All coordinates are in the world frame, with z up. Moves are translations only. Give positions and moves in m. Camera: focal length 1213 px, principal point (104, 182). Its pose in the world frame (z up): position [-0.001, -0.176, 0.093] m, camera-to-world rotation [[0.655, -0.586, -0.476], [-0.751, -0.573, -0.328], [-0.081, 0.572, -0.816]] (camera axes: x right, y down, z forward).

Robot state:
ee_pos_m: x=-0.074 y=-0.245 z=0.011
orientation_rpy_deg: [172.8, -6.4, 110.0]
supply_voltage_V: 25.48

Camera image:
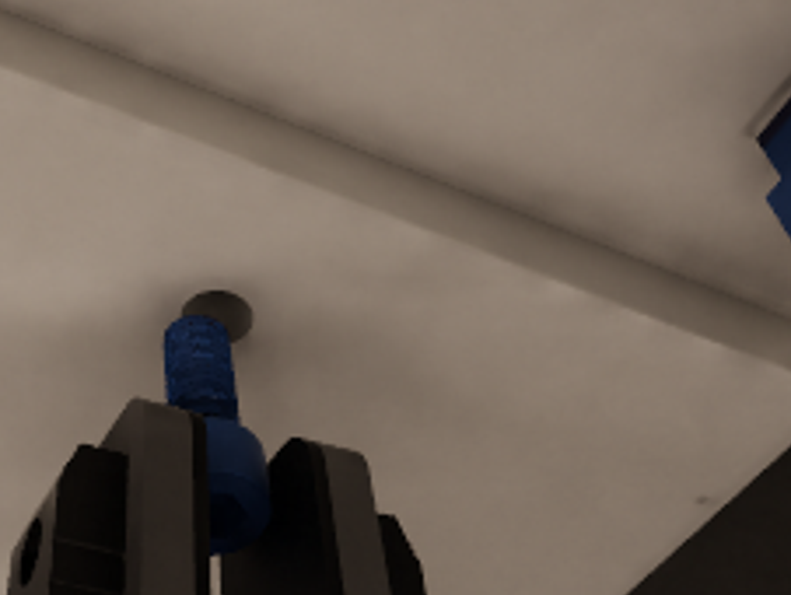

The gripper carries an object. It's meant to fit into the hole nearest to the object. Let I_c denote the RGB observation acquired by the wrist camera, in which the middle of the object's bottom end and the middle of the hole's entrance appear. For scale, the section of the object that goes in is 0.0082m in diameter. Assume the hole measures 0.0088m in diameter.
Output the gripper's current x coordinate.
-0.074

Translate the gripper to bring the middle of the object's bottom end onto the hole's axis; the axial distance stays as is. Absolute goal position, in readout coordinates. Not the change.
x=-0.072 y=-0.247 z=0.011
